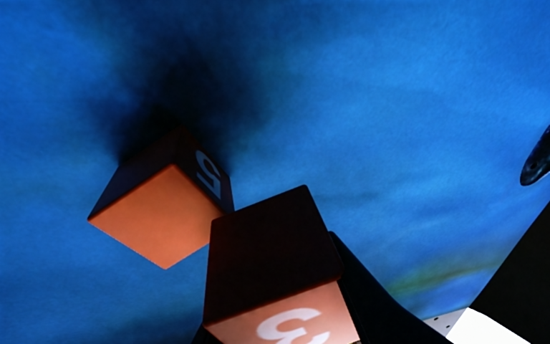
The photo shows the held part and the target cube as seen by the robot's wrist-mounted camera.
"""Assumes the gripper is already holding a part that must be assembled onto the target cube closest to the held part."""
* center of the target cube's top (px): x=168, y=224
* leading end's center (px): x=274, y=233
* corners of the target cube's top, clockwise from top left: x=82, y=221, x=172, y=161, x=238, y=226, x=164, y=271
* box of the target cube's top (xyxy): [82, 161, 238, 271]
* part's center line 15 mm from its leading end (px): x=283, y=274
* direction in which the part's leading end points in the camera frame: [-0.16, -0.53, 0.83]
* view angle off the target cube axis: 42 deg
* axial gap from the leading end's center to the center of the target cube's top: 4.6 mm
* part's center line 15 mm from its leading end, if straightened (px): x=287, y=273
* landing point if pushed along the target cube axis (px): x=271, y=223
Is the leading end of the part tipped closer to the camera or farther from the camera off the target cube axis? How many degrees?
1 deg closer
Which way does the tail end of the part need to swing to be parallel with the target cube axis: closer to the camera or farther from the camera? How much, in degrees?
1 deg closer
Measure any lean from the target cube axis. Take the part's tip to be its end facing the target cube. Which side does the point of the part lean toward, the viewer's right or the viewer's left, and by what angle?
The viewer's right, 4°
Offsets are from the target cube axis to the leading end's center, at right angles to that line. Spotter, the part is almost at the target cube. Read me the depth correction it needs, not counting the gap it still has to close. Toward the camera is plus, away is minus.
+5.2 mm
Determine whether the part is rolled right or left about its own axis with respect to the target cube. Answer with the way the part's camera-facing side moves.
right
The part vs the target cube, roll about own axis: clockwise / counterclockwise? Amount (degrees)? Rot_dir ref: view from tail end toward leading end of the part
10 deg clockwise
